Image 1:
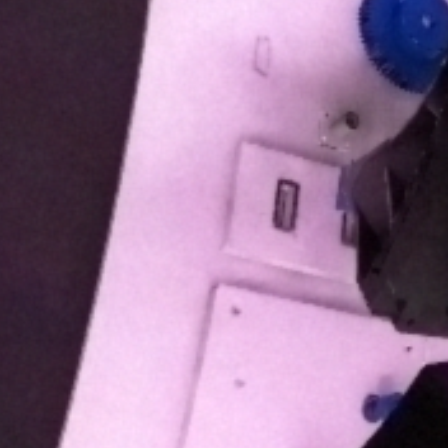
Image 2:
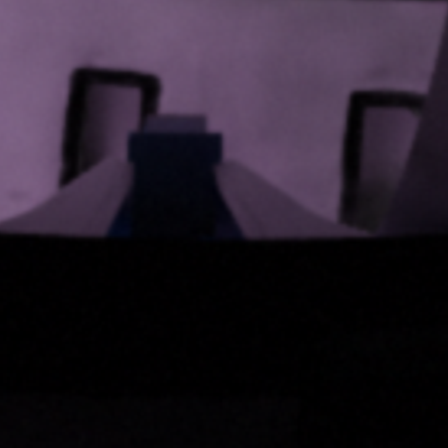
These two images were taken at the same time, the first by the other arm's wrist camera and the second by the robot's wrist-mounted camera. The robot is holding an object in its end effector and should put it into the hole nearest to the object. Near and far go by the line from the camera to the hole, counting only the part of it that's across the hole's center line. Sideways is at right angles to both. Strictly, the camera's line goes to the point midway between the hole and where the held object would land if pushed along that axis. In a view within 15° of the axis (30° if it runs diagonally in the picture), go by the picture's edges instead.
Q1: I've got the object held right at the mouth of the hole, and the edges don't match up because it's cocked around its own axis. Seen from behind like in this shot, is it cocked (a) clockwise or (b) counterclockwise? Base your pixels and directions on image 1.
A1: b
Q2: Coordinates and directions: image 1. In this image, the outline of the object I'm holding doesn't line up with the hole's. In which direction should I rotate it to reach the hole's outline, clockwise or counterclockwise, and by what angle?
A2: Clockwise, 4°.
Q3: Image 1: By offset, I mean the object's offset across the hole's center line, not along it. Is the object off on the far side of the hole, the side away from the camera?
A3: Yes
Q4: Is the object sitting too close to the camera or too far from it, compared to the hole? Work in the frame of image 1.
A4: Too far
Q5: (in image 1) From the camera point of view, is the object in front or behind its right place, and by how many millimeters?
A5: Behind, 7.0 mm
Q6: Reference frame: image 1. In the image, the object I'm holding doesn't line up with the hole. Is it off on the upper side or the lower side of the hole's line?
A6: lower
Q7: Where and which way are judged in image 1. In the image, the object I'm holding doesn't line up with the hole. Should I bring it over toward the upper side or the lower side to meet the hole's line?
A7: upper
